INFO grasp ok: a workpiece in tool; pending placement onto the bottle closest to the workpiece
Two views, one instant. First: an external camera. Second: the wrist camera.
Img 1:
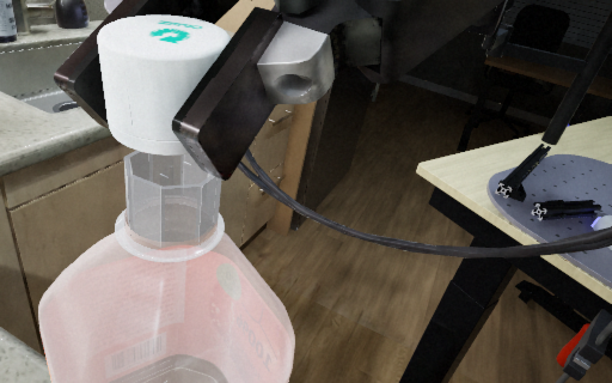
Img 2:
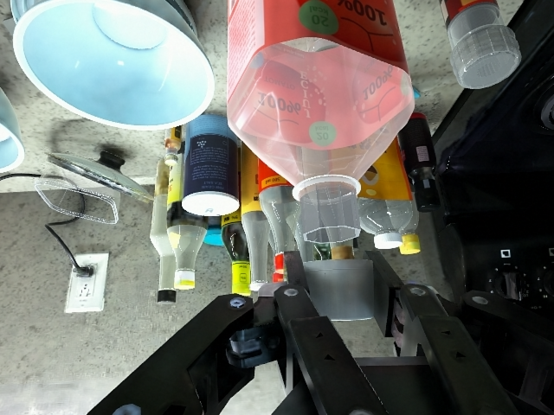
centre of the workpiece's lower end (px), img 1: (175, 122)
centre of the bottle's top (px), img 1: (173, 163)
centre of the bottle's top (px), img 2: (331, 235)
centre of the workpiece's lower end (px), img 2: (334, 262)
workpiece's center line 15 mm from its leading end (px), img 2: (337, 298)
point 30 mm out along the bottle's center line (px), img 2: (338, 303)
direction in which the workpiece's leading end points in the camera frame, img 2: [-0.03, -0.97, 0.25]
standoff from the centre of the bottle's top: 12.8 mm
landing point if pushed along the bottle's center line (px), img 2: (331, 235)
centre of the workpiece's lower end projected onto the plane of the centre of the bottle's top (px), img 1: (174, 163)
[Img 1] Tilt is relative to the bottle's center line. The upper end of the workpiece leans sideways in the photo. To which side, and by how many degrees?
Left, 6°
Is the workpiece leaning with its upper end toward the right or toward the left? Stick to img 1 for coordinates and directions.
Its upper end is leaning toward the left.
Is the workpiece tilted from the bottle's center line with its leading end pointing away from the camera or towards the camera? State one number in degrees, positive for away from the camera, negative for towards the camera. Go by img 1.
5
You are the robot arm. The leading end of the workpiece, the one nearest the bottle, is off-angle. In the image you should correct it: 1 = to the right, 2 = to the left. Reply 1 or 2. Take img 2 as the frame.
2
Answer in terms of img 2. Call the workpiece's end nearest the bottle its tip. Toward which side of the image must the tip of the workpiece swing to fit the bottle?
Left
